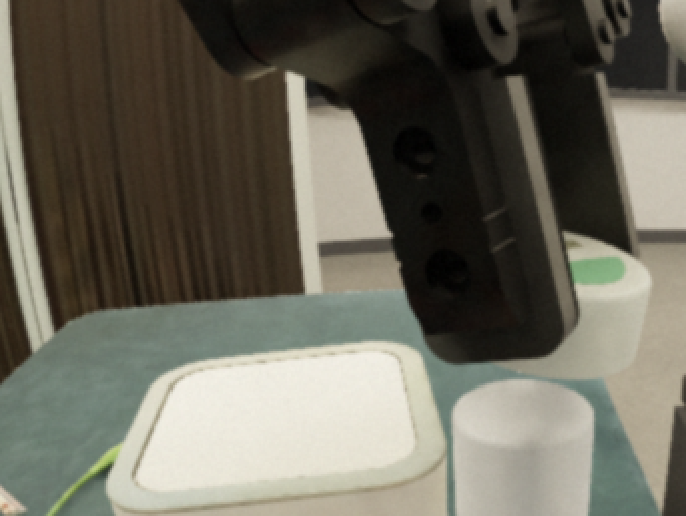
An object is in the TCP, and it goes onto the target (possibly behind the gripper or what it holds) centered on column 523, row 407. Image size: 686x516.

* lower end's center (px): (543, 333)
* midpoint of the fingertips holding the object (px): (541, 272)
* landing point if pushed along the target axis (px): (542, 400)
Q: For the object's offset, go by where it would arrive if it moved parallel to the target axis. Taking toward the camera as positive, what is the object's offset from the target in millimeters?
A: -3 mm
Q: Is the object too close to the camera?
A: No.
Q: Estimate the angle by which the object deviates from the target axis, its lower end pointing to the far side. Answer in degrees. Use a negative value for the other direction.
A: 3.6
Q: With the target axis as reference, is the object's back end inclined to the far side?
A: no
